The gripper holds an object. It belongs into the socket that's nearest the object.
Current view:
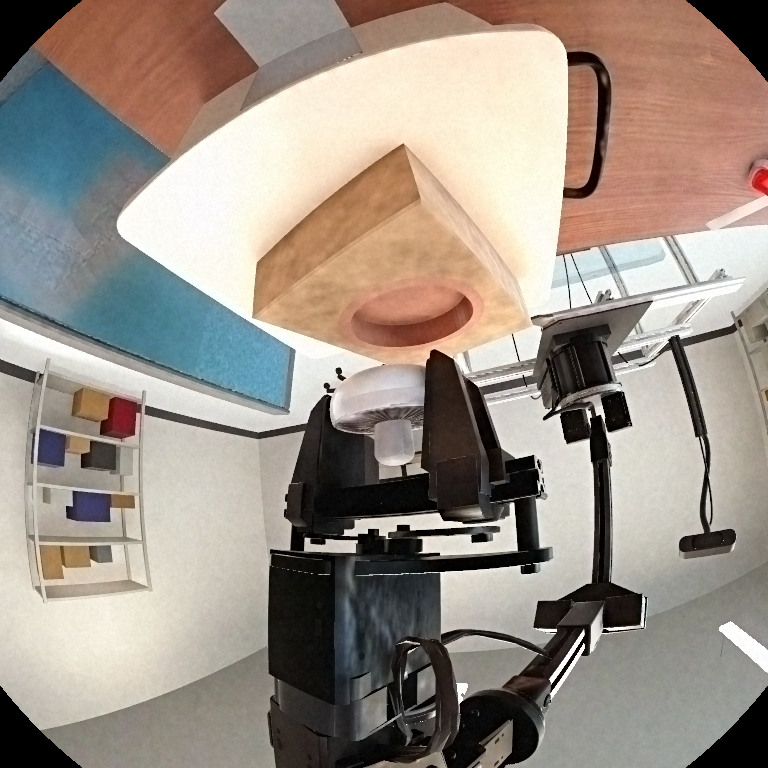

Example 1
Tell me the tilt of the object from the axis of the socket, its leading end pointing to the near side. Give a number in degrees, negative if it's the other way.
-1
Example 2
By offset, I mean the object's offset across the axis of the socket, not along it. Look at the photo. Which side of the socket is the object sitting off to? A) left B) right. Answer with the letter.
A
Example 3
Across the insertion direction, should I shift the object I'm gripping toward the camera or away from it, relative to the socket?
I should shift it toward the camera.
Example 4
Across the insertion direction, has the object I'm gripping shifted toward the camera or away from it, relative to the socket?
It has shifted away from the camera.
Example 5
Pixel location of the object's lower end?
(389, 378)
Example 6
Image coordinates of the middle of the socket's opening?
(412, 320)
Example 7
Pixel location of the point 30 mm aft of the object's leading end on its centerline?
(399, 456)
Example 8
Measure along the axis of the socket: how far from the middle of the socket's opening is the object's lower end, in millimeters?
19.5 mm
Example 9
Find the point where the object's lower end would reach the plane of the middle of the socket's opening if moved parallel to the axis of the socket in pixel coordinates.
(383, 333)
